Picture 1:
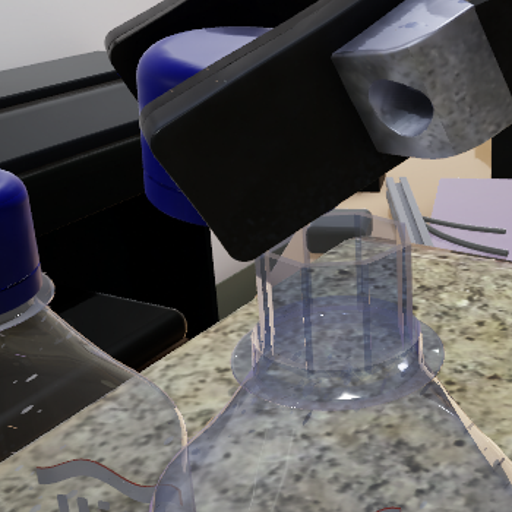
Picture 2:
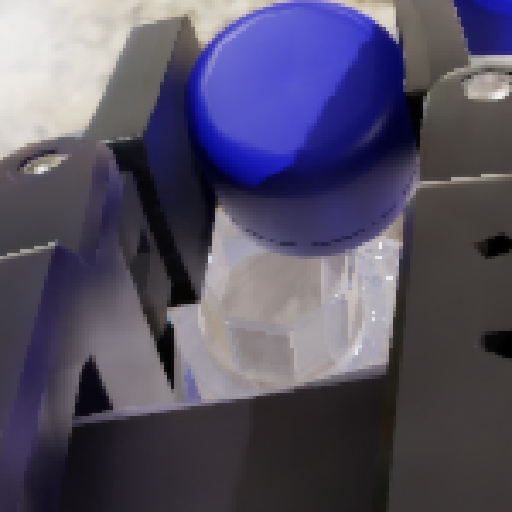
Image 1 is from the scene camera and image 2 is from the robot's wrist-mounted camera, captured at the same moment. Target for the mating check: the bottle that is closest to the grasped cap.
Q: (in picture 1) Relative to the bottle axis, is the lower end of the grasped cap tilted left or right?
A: left

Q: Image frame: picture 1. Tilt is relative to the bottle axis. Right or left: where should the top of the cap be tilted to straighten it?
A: left

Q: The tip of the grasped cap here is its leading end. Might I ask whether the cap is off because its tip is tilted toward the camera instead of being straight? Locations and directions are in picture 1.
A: No

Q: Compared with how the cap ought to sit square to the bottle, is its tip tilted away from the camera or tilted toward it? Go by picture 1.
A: Away from the camera

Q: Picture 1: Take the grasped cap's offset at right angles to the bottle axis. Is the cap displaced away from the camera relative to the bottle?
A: Yes

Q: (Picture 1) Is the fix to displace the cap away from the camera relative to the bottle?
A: No

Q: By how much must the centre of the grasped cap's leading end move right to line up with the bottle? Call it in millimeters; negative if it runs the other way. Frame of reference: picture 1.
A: 11.8

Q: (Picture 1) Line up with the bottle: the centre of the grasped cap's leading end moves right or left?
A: right
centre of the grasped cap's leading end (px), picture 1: [247, 186]
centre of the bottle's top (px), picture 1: [332, 237]
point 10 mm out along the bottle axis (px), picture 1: [329, 170]
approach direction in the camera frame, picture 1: [0.03, 0.93, 0.37]
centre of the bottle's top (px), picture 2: [275, 257]
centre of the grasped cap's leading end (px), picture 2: [316, 163]
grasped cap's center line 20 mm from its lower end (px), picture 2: [292, 81]
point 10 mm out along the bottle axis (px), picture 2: [270, 222]
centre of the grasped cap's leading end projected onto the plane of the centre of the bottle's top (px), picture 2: [318, 190]
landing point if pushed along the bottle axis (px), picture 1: [251, 232]

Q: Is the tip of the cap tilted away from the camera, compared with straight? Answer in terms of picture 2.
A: Yes

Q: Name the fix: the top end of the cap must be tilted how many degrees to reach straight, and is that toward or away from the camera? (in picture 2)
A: 2 degrees away from the camera
